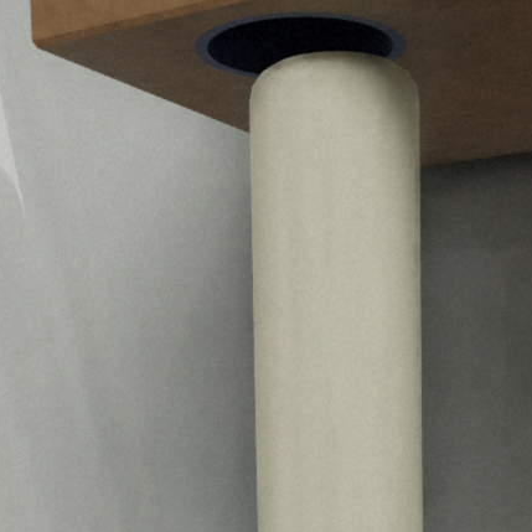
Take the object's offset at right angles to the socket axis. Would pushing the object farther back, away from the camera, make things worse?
No
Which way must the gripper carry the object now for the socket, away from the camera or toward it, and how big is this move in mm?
Away from the camera, 3.5 mm.
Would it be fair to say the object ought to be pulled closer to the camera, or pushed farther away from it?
pushed
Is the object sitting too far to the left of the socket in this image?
No
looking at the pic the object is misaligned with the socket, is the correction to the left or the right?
to the left
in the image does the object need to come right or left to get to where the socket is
left
